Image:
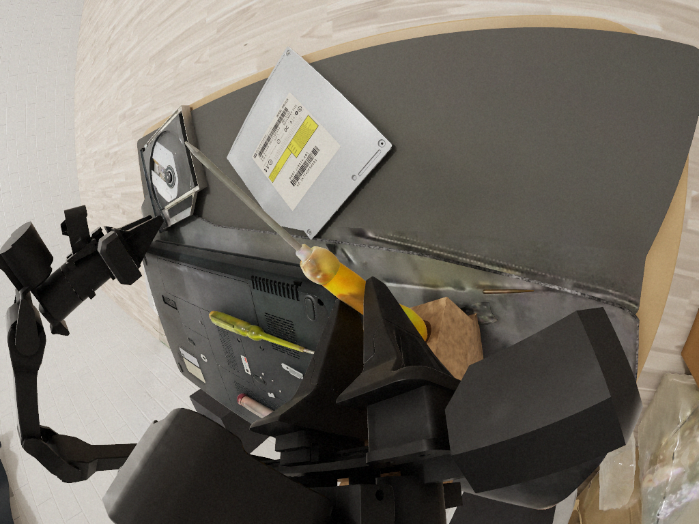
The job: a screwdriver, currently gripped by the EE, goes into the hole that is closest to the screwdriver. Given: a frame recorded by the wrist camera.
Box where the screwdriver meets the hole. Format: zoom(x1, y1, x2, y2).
zoom(310, 230, 460, 380)
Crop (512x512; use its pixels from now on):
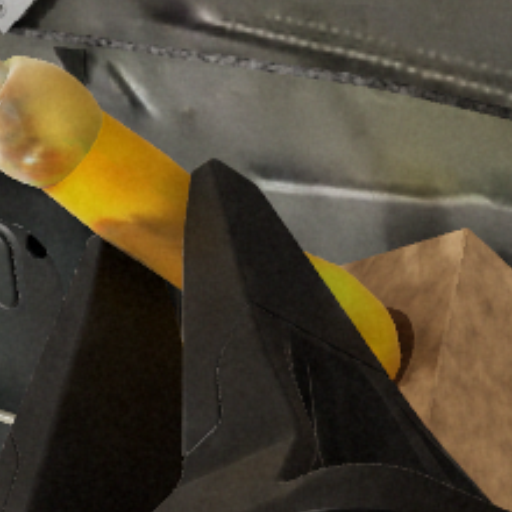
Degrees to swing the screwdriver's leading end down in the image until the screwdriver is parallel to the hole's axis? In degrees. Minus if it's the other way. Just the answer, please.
-1
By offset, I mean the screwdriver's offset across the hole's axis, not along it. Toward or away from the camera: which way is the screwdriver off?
Toward the camera
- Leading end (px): (373, 372)
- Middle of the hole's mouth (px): (361, 362)
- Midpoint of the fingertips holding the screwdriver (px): (170, 216)
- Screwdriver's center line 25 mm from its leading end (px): (275, 296)
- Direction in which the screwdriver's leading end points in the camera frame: [0.73, 0.59, 0.35]
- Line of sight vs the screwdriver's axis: 51°
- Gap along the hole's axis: 2.0 mm
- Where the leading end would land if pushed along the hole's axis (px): (380, 377)
